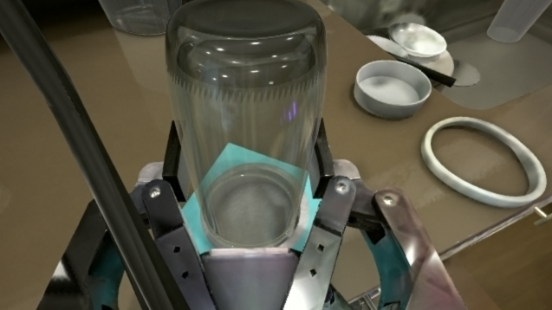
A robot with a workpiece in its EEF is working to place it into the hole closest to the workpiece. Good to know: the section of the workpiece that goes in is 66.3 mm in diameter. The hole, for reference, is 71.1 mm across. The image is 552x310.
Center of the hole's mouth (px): (254, 206)
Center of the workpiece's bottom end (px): (250, 208)
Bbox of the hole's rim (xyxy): [208, 168, 300, 252]
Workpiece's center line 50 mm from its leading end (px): (249, 157)
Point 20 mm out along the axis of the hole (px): (252, 194)
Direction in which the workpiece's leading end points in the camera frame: [-0.01, 0.71, 0.71]
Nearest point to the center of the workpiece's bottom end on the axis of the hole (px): (252, 194)
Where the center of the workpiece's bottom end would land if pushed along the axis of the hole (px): (252, 220)
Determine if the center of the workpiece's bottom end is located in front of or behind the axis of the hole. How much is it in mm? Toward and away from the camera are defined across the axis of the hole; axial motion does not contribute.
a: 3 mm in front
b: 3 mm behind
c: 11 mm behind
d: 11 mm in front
d
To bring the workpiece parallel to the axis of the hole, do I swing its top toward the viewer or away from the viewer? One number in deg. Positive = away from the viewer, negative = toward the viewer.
-8
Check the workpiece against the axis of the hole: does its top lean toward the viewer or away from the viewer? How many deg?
Away, 8 deg
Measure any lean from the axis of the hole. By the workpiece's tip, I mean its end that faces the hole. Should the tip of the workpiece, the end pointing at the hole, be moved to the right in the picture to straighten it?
Yes
